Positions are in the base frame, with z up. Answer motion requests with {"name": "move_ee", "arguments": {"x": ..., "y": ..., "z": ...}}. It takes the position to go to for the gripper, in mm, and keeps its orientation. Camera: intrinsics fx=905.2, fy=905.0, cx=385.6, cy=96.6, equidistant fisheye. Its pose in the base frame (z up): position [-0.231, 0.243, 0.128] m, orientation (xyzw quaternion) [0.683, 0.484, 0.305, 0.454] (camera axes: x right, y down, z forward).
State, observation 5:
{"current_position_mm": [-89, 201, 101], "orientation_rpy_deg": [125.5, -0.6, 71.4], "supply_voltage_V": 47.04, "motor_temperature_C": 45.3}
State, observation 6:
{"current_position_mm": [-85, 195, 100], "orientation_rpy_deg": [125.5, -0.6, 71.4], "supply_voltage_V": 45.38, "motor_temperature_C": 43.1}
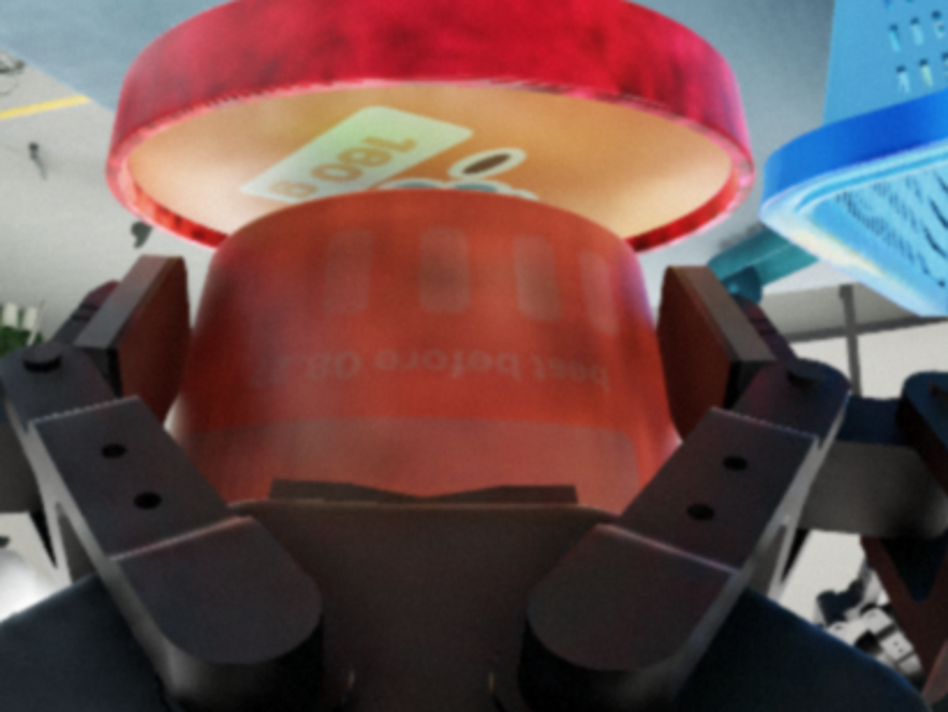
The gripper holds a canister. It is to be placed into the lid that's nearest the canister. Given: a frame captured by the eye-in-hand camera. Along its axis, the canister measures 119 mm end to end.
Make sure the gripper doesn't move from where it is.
{"name": "move_ee", "arguments": {"x": -85, "y": 195, "z": 100}}

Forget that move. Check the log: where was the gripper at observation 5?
[-89, 201, 101]
